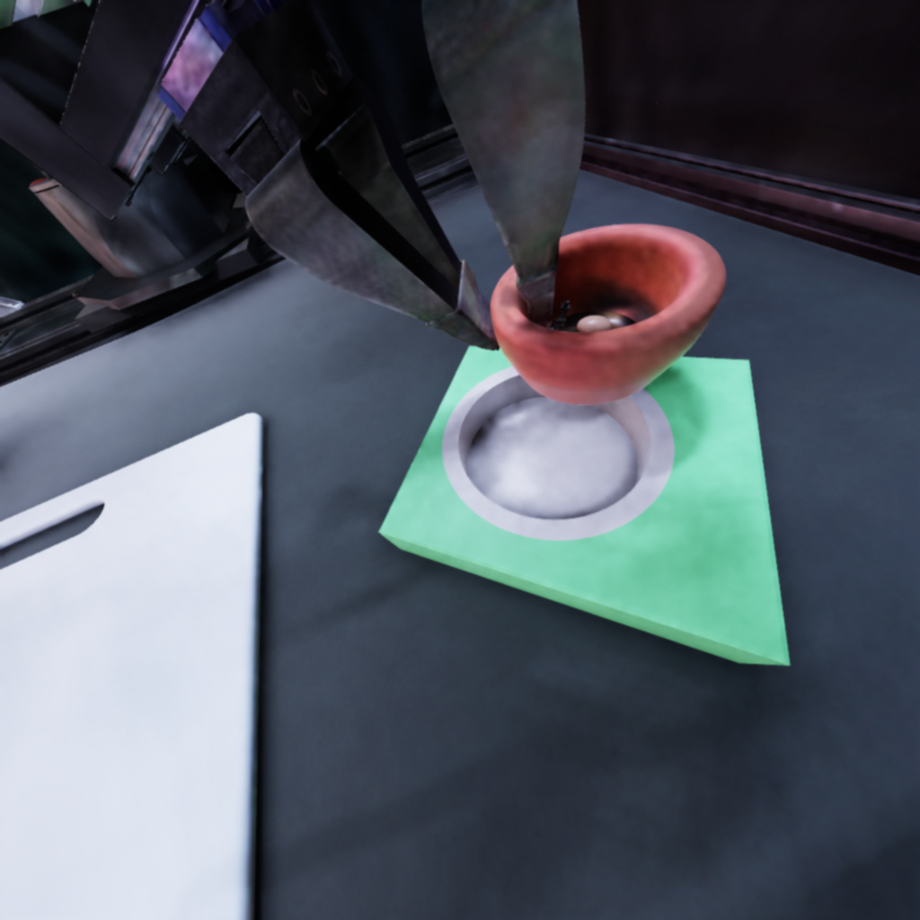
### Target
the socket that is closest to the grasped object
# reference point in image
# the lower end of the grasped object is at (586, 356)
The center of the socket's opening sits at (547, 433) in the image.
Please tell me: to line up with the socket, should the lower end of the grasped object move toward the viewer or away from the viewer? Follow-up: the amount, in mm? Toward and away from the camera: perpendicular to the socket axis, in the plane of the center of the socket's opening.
toward, 33 mm
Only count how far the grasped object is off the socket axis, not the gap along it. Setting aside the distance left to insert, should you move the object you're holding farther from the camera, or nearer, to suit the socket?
Nearer
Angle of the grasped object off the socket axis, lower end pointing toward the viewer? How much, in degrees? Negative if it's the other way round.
-1
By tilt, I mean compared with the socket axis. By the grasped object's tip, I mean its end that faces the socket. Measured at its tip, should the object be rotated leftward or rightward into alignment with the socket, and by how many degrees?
Leftward, 3°
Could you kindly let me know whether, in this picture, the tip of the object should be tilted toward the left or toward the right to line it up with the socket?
The tip should be tilted toward the left.
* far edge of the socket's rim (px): (556, 369)
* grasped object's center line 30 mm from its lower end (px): (594, 283)
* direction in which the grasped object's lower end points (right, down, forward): [0.26, 0.51, 0.82]
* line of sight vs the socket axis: 37°
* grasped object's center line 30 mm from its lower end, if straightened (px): (598, 282)
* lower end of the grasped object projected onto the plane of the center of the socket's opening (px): (583, 375)
